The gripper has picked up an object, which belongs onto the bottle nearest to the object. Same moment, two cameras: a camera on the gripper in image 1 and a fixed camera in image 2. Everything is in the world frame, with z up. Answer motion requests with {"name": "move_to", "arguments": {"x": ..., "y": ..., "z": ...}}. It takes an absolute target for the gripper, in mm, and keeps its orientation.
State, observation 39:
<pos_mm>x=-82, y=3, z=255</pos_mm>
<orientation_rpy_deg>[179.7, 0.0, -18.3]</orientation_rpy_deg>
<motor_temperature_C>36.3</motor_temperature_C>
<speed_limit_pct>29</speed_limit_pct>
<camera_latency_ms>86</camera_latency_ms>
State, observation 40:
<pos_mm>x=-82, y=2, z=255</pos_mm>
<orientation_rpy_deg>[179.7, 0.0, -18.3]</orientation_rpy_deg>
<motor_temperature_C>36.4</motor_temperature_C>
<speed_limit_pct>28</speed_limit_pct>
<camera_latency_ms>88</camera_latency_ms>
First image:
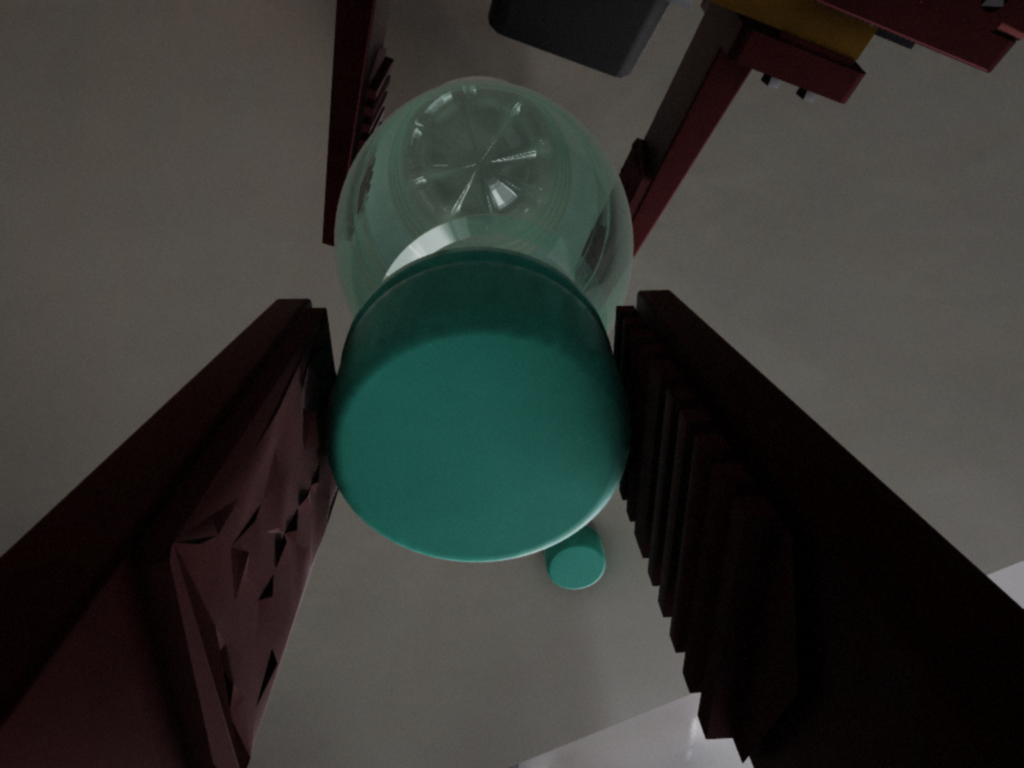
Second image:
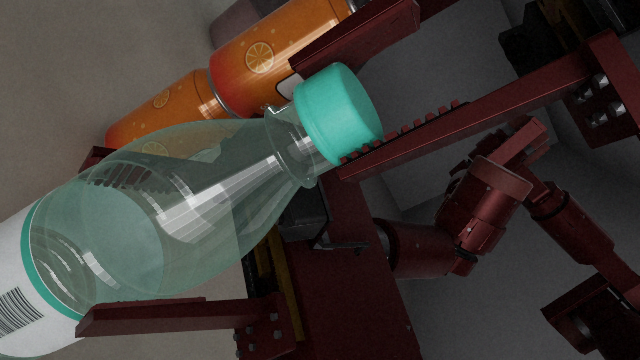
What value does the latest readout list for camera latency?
88 ms
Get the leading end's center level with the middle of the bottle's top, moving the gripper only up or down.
{"name": "move_to", "arguments": {"x": -82, "y": 2, "z": 243}}
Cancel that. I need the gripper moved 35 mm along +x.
{"name": "move_to", "arguments": {"x": -47, "y": 2, "z": 255}}
